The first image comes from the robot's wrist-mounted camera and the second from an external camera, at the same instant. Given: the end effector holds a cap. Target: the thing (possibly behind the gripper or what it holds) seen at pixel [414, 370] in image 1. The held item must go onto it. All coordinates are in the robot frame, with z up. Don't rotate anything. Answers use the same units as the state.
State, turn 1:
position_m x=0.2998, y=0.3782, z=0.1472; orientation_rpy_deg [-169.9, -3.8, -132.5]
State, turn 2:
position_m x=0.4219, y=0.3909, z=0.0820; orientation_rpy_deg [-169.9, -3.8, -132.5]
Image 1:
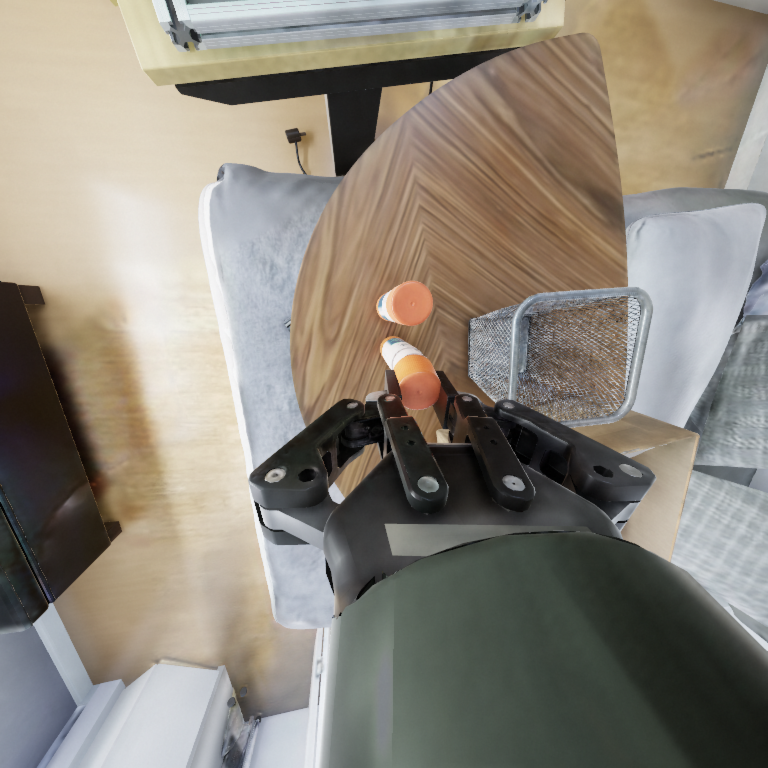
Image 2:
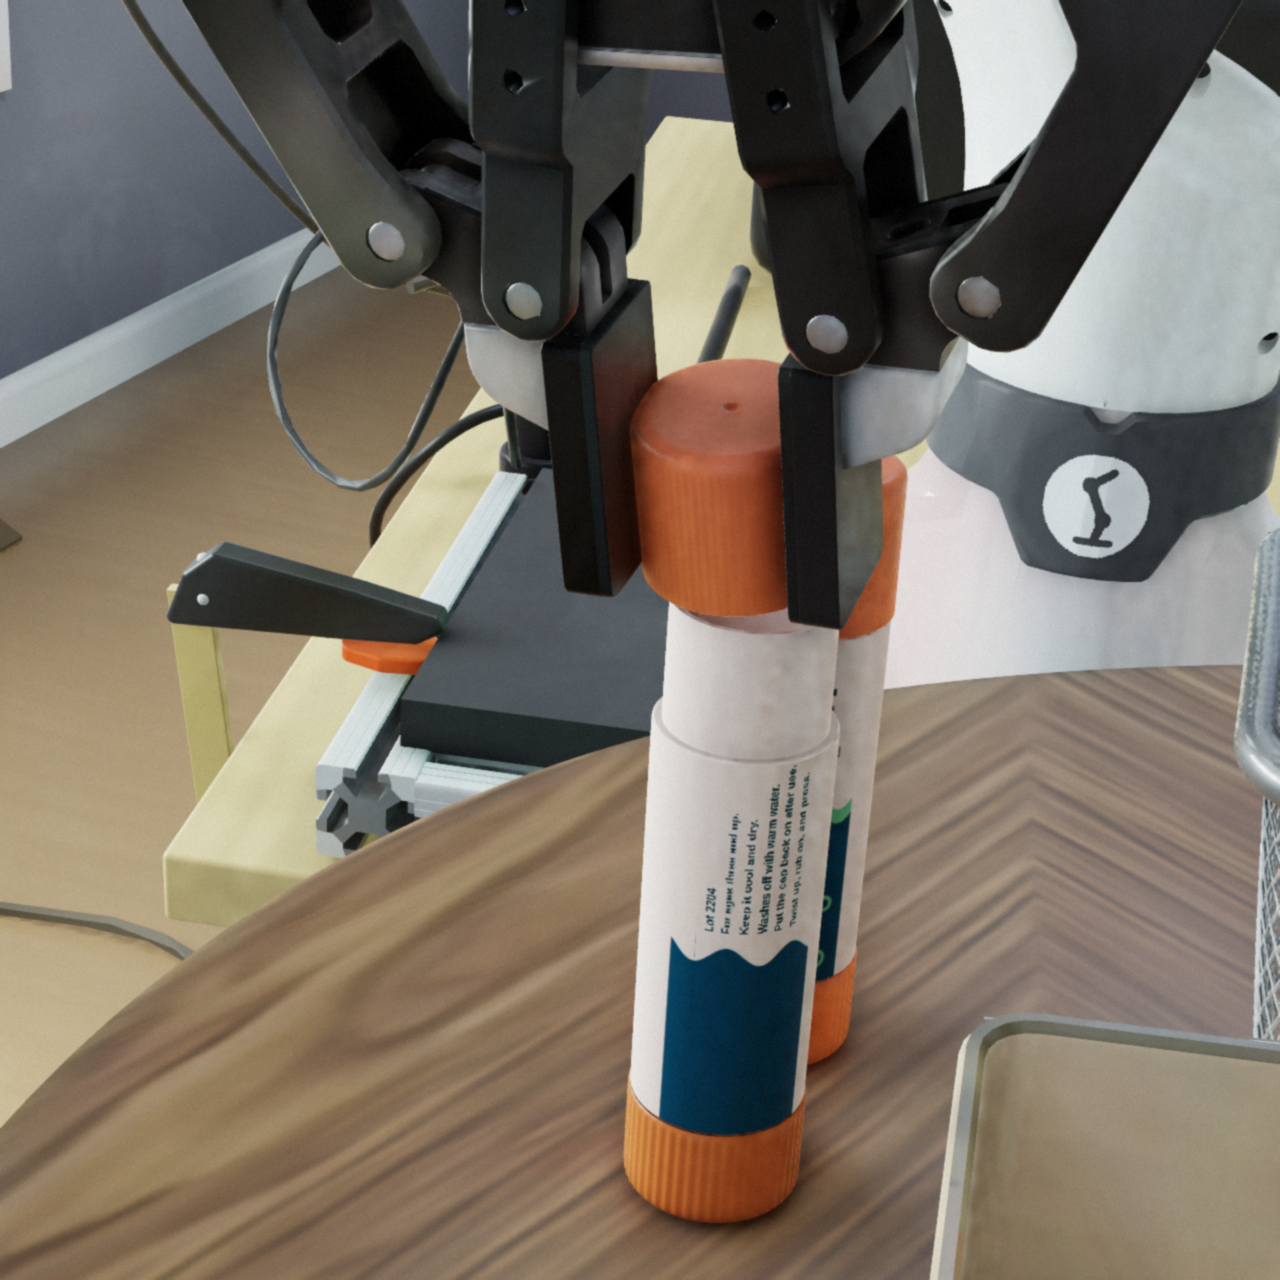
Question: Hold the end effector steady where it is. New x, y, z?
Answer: x=0.4219, y=0.3909, z=0.0820
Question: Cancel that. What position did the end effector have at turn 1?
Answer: x=0.2998, y=0.3782, z=0.1472
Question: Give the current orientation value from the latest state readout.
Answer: [-169.9, -3.8, -132.5]
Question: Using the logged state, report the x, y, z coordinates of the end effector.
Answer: x=0.4219, y=0.3909, z=0.0820
